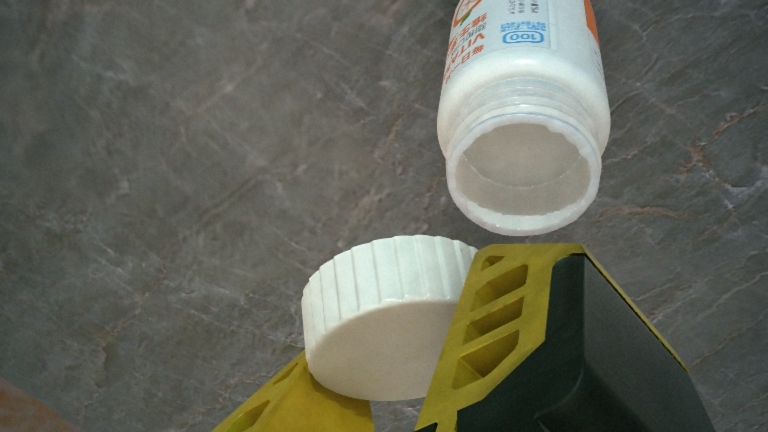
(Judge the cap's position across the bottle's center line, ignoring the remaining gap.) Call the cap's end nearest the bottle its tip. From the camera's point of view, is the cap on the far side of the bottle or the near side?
The far side
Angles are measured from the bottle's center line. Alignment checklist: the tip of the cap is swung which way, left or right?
left
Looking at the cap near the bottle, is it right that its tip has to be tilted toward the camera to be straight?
No
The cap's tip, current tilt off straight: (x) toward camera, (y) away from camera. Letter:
x
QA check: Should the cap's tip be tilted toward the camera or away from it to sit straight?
The tip should be tilted 12° away from the camera.
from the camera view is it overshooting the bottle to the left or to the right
to the left
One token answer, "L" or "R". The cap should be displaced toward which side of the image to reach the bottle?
R
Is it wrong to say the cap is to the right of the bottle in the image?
Yes
